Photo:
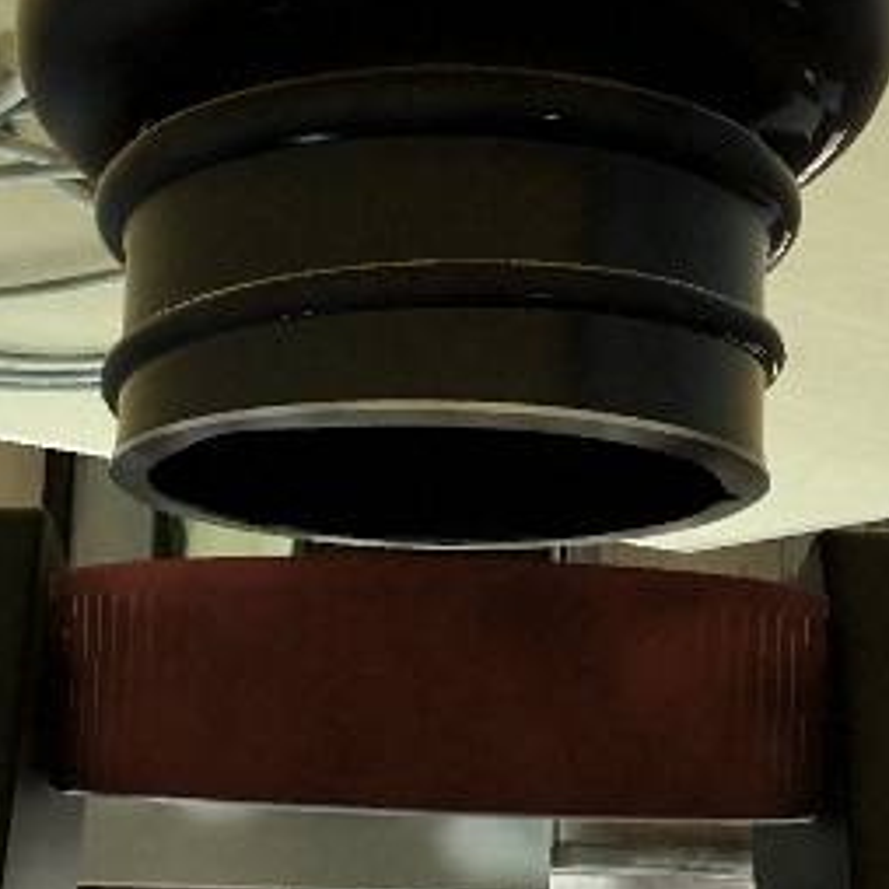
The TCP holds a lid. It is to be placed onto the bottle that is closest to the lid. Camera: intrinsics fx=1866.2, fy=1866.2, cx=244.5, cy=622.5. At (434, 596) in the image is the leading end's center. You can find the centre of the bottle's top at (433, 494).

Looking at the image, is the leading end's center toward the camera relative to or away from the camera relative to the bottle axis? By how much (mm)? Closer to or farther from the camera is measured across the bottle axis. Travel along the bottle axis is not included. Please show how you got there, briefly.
Leading end at (434, 596), bottle at (433, 494)
Gap along the axis ≈ 5.6 mm
Pushed straight on, it lands at (437, 492)
Its miss has a component of 1.7 px toward the camera
Scale that way ≈ 3.74 px/mm
Offset = 1.7 / 3.74 = 0.5 mm
Answer: Toward, 0.5 mm
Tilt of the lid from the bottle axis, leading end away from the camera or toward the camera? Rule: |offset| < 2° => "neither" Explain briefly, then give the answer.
If it were straight, the lid would be seen about 82° from end-on
It's seen about 85° from end-on
Its back end leans 85 - 82 = 3° away from the camera, so its leading end points toward the camera
Answer: Toward
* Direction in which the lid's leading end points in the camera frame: [0.04, -1.00, 0.06]
